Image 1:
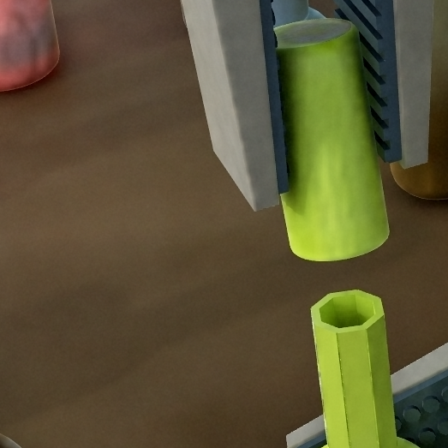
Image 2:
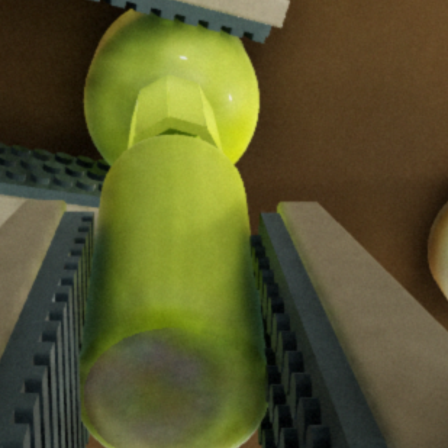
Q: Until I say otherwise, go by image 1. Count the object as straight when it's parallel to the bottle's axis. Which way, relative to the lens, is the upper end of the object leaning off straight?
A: Away from the lens
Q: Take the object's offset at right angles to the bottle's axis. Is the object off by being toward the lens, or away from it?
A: Away from the lens, 0.6 mm.
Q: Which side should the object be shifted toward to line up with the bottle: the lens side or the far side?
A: the lens side
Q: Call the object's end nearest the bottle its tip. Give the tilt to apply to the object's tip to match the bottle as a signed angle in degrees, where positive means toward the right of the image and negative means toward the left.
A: -3.0°
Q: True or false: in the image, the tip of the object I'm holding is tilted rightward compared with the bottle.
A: True
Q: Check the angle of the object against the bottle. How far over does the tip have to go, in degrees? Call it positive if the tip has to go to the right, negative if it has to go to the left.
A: -3.0°
